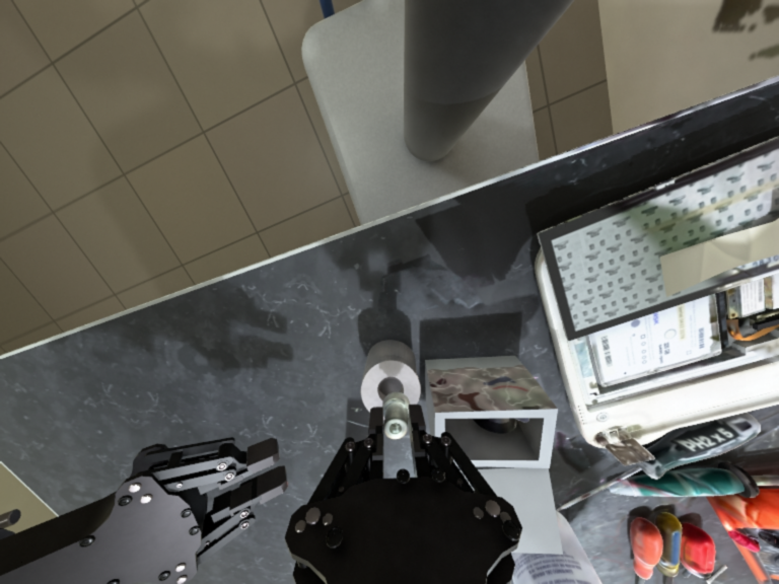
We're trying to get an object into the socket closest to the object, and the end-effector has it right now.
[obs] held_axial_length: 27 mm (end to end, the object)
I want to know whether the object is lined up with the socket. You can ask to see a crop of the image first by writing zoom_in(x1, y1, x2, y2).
zoom_in(320, 350, 430, 460)
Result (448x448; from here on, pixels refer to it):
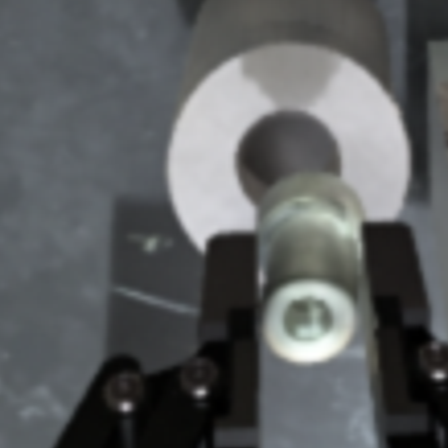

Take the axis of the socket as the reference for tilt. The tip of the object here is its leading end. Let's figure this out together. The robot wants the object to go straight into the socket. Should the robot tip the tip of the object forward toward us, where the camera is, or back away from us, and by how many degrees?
Back away from us, 13 degrees.

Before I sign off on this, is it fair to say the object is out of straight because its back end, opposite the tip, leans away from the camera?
Yes

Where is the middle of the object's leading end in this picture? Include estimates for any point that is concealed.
(310, 220)

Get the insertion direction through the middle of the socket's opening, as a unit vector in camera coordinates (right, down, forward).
[-0.04, 0.02, 1.00]

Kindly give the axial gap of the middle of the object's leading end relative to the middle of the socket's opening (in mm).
21 mm

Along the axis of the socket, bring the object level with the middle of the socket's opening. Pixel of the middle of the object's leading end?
(303, 177)

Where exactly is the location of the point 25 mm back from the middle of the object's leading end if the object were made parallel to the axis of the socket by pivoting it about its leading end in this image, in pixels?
(321, 287)
